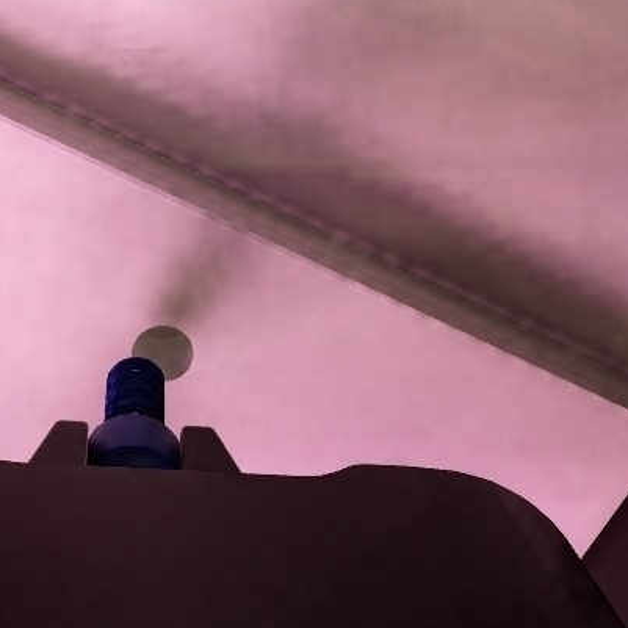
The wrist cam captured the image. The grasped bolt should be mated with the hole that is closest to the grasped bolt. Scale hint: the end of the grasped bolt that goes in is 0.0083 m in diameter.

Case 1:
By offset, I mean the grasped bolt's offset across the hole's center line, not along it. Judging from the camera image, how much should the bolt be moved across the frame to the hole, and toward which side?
3.9 mm toward the right
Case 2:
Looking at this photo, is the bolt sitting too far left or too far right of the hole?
It's sitting too far left.
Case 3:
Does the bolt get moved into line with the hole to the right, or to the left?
right
